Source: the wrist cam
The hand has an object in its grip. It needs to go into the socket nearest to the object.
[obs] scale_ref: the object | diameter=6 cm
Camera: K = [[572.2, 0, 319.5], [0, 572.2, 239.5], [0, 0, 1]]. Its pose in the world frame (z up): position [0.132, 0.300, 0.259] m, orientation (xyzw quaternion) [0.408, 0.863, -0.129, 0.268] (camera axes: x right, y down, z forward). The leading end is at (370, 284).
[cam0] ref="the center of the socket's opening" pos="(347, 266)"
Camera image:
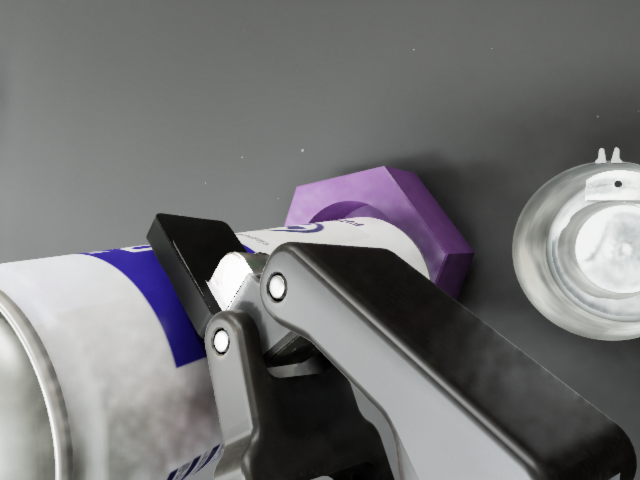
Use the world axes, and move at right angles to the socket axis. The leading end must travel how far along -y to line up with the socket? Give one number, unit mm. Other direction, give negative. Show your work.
Move down in the image ≈ -8.8 mm, along [0.70, 0.72, 0.00]
Move farther from the camera ≈ 14.6 mm, along [0.72, -0.70, 0.00]
y: -8.8 × 0.72 + 14.6 × -0.7 = -16.6 mm
Final answer: 16.6

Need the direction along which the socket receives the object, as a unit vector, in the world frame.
[0.00, 0.00, -1.00]

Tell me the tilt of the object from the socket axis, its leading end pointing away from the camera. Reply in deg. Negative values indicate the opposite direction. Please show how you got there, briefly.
If it were straight, the object would be seen about 30° from end-on
It's seen about 29° from end-on
Its back end leans 30 - 29 = 1° closer to the camera, so its leading end points farther from the camera
Final answer: 1

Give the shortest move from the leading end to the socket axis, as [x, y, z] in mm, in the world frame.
[4.3, -16.4, 0.0]

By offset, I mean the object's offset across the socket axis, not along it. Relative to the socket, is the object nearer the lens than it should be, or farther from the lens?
Nearer

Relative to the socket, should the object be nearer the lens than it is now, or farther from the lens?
Farther

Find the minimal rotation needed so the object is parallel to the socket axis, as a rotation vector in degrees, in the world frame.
[5, -3, 0]
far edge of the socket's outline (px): (295, 272)
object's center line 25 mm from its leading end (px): (341, 294)
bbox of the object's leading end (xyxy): [315, 219, 432, 348]
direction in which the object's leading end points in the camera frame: [0.53, -0.10, 0.84]
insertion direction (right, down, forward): [0.57, 0.00, 0.82]
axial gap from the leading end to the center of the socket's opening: 6.2 mm
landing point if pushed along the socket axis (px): (377, 283)
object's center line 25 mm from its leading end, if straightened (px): (339, 288)
